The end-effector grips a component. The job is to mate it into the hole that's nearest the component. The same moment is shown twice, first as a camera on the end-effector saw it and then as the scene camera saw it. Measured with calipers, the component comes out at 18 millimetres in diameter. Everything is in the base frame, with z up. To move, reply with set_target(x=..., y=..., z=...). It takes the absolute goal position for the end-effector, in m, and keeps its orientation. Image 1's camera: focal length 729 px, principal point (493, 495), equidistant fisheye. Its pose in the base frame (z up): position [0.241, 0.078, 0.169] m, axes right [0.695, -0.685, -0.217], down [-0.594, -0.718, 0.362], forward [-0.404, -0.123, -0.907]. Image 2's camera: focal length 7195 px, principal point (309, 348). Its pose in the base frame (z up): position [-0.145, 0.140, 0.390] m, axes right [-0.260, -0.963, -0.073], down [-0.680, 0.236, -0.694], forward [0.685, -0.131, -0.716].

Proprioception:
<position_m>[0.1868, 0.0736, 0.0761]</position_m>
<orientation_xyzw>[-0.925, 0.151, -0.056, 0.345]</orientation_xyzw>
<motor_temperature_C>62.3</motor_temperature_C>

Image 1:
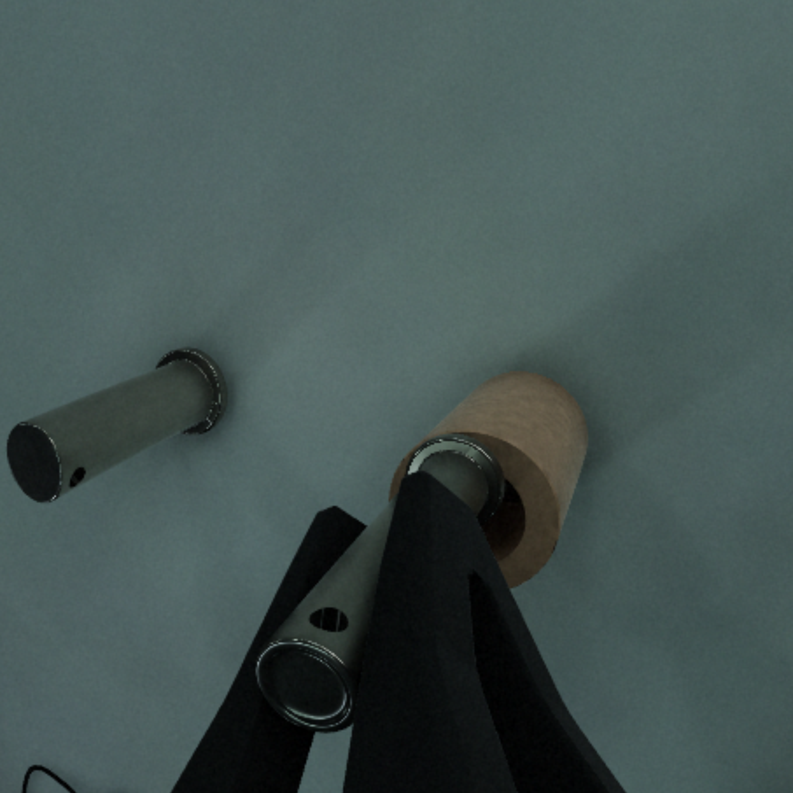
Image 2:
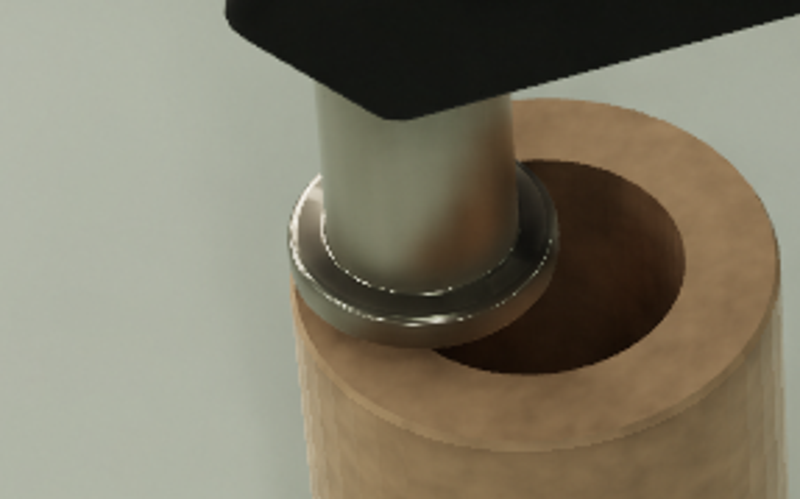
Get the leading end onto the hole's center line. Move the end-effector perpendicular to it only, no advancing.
set_target(x=0.1838, y=0.0669, z=0.0761)
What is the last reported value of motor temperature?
62.3 C
